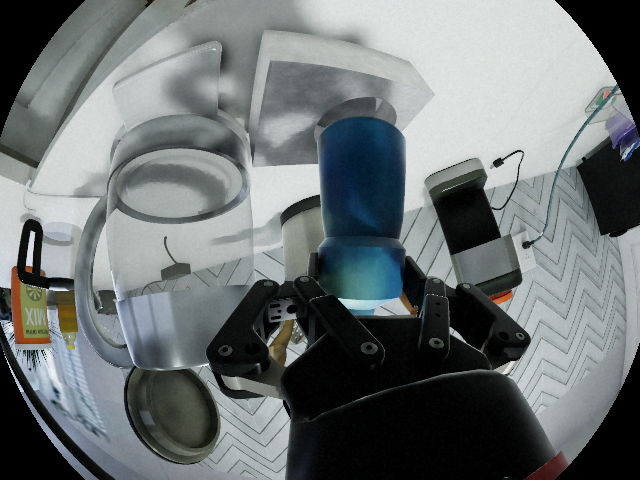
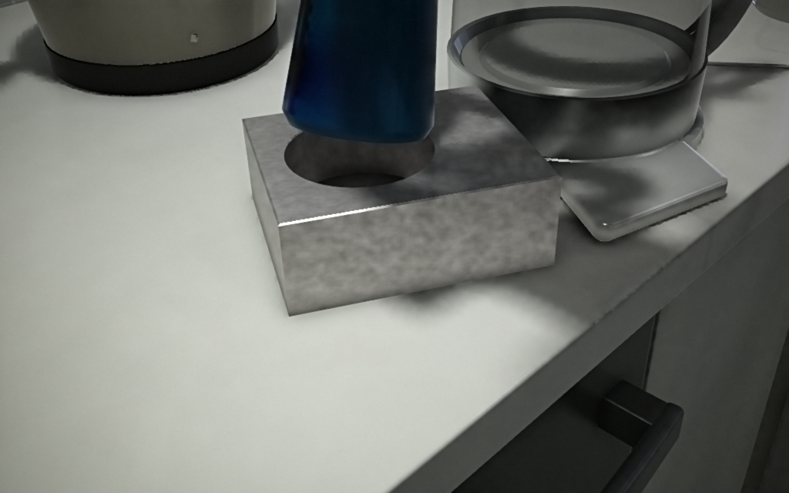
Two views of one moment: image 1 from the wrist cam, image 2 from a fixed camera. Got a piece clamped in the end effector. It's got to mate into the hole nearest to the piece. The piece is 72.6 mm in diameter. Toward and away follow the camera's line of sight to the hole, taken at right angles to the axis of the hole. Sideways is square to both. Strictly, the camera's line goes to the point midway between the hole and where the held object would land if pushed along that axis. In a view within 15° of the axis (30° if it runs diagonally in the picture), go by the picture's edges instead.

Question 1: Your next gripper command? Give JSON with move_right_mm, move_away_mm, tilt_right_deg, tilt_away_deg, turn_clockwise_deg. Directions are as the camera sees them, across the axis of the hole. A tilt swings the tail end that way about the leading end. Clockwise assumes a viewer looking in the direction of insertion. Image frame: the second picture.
{"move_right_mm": 0.6, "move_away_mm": -0.1, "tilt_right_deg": -9, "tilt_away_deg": -15, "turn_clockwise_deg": 0}
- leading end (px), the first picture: (361, 139)
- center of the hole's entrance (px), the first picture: (356, 128)
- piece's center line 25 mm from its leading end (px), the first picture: (362, 166)
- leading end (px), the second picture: (357, 127)
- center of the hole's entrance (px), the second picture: (359, 150)
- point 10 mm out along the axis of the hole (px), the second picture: (358, 131)
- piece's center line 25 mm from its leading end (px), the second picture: (362, 75)
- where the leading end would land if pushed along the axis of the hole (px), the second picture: (358, 150)
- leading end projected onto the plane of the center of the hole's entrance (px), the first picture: (357, 128)
